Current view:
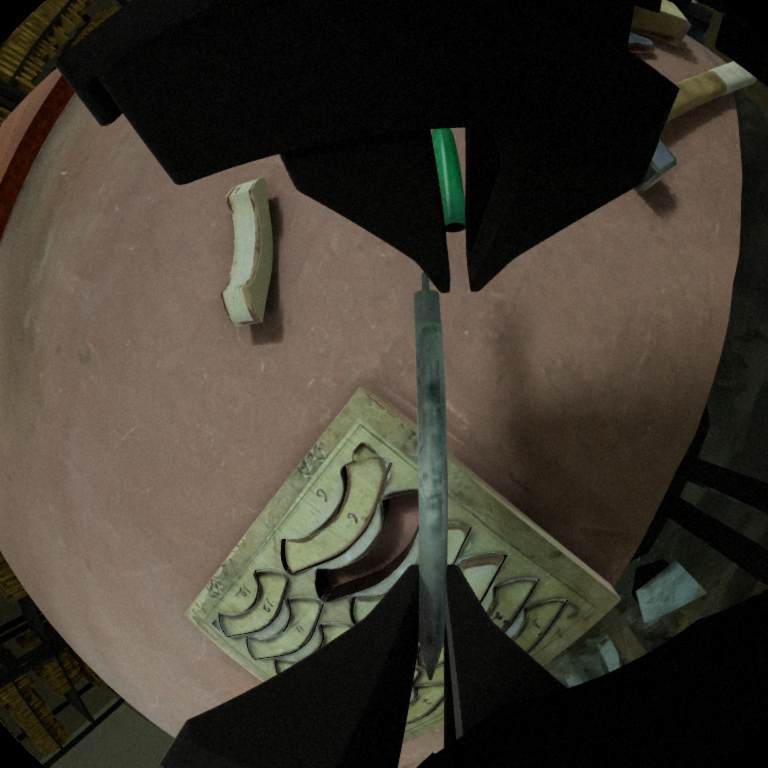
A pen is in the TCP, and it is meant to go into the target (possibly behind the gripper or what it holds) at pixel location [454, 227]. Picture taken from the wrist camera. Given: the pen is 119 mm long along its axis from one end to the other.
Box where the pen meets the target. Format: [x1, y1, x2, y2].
[270, 90, 550, 370]
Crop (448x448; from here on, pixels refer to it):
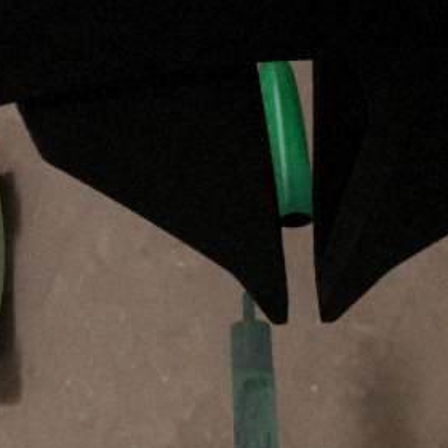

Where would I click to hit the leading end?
[247, 291]

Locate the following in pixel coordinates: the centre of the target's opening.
[294, 220]

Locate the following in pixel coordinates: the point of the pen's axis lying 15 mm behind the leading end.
[252, 370]

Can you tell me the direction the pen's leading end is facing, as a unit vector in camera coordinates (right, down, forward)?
[-0.02, -0.99, 0.16]

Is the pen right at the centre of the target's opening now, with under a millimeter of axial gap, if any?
no

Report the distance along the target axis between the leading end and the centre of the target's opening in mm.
21 mm

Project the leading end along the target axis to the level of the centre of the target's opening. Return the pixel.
[239, 187]

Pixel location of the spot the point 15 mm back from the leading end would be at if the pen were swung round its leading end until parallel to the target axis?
[252, 374]

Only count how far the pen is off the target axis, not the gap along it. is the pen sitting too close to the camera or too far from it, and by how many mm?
too close to the camera, 18 mm

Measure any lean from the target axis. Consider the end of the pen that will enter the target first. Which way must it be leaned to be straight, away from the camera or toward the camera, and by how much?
Toward the camera, 11°

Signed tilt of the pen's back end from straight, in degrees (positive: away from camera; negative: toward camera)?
-11°

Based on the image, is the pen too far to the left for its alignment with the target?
Yes

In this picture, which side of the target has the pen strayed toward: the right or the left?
It has strayed toward the left.
